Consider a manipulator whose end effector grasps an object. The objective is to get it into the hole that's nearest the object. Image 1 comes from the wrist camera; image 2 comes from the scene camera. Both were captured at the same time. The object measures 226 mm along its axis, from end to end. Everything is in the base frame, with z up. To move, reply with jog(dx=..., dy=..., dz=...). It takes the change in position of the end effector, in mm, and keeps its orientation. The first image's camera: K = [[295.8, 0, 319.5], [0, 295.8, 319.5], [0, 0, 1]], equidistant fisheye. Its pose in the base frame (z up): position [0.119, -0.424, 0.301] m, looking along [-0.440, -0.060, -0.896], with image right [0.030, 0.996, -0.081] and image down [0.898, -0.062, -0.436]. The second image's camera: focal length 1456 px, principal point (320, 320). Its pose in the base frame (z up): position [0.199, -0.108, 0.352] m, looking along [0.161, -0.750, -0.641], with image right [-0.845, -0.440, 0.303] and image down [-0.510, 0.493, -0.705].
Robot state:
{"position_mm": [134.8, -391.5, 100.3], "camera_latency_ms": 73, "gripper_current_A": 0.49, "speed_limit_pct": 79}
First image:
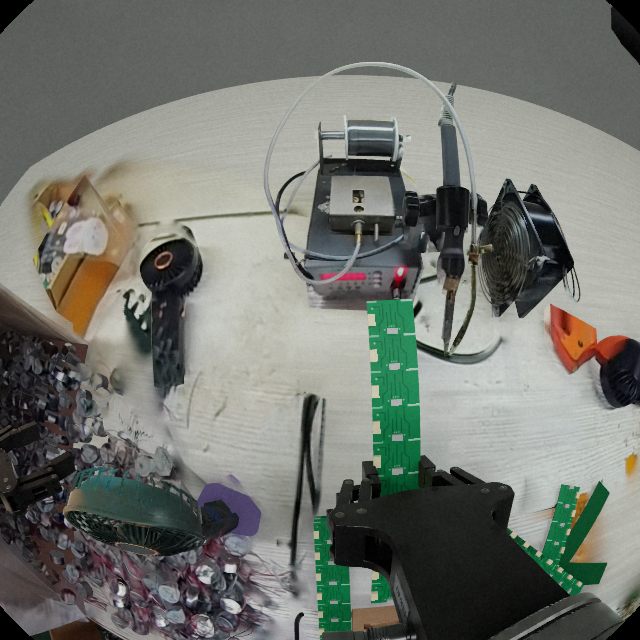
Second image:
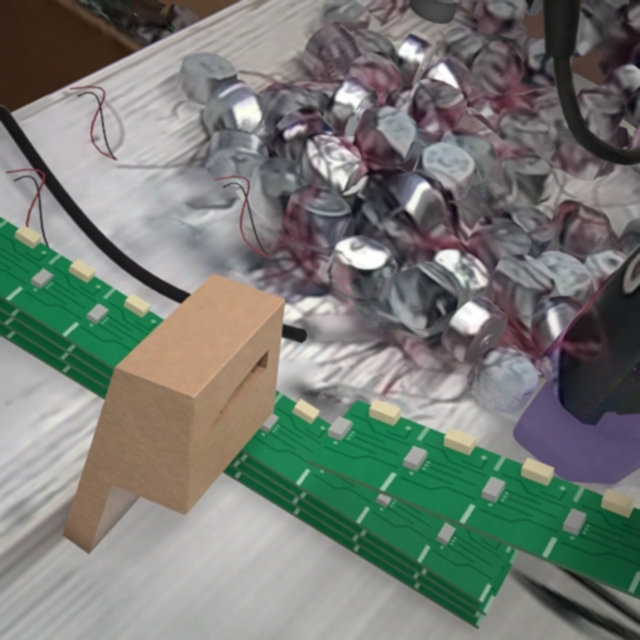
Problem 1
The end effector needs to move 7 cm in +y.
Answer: jog(dx=0.0, dy=70.0, dz=0.0)
